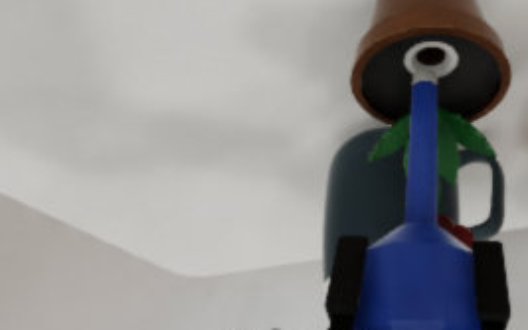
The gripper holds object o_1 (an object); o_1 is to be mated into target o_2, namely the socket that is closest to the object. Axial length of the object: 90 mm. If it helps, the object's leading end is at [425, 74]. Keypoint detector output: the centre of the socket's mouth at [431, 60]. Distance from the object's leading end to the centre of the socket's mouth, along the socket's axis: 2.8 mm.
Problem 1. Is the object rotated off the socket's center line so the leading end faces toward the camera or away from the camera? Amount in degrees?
toward, 4°

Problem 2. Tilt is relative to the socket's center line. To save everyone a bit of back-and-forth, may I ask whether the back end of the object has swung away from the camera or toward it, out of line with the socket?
Away

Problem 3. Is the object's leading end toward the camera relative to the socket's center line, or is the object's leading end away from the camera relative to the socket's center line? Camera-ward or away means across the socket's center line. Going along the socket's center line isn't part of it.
away

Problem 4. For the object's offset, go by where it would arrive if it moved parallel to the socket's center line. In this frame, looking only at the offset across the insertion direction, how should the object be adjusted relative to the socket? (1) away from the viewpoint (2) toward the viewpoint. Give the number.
2

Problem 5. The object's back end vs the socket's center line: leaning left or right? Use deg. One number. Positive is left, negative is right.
4

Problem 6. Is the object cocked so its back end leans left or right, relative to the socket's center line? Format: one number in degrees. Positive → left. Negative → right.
4
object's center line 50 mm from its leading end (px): [421, 201]
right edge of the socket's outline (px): [449, 59]
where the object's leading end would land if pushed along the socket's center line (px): [425, 68]
